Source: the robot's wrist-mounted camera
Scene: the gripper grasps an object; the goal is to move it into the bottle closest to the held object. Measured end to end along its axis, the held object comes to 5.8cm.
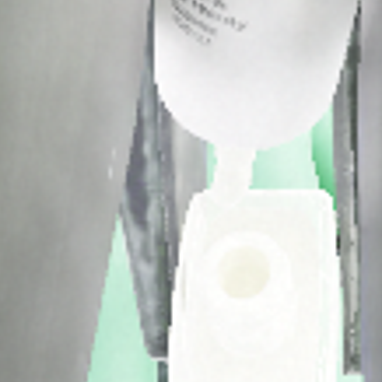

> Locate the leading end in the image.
(229, 199)

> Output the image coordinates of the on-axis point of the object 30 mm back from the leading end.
(248, 50)

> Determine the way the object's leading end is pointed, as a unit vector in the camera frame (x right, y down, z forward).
[-0.02, 0.40, 0.92]

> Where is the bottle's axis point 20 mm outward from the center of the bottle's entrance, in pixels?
(229, 201)

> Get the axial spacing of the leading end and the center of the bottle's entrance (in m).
0.021 m

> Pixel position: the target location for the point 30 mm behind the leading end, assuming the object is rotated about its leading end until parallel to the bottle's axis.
(200, 48)

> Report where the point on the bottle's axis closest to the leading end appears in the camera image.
(228, 196)

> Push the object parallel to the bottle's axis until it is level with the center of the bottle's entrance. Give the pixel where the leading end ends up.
(243, 273)

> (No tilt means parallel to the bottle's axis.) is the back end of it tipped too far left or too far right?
right

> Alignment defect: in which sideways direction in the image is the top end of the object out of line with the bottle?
Right

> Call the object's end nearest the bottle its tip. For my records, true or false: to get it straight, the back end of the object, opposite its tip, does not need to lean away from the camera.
False

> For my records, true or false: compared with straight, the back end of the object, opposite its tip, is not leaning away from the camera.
True

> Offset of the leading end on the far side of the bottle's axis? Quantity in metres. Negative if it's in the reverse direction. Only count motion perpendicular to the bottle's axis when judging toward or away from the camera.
0.000
